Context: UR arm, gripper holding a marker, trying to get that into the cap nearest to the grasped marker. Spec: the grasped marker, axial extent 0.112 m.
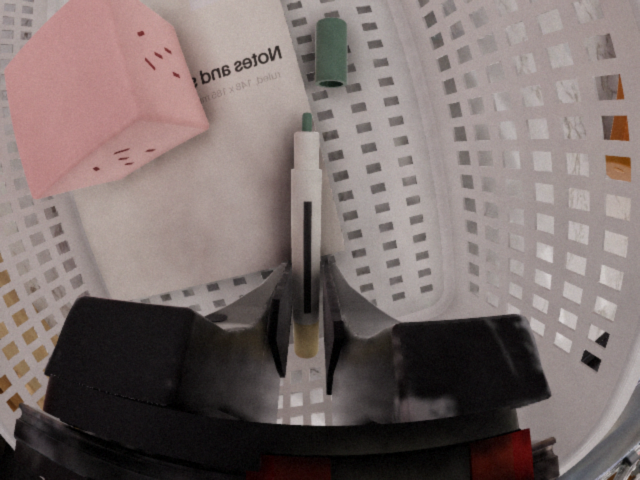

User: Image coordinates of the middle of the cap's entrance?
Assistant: (331, 84)
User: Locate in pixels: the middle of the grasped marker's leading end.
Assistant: (307, 112)
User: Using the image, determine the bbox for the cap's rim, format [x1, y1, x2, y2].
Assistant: [319, 80, 343, 86]
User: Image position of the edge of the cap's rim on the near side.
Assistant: (331, 80)
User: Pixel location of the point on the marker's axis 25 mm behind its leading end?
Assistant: (306, 174)
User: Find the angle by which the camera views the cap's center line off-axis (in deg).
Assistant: 75
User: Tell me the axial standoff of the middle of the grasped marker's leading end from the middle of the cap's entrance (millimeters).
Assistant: 14.2
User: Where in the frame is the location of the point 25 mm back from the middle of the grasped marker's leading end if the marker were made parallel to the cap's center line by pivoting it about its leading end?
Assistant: (306, 174)
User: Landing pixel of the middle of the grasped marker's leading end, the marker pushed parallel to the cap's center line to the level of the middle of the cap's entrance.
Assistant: (307, 78)
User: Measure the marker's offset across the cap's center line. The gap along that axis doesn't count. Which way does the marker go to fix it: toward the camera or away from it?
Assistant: Away from the camera, 8.7 mm.
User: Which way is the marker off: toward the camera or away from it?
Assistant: Toward the camera, 8.7 mm.
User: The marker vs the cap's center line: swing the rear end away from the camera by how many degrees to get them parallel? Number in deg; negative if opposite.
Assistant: -4
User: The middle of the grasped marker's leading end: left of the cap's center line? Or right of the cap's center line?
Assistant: left
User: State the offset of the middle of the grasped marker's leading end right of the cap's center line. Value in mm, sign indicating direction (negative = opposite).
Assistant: -9.6
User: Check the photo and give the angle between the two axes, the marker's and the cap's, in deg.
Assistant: 4
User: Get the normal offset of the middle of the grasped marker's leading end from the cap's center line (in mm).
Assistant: 12.9
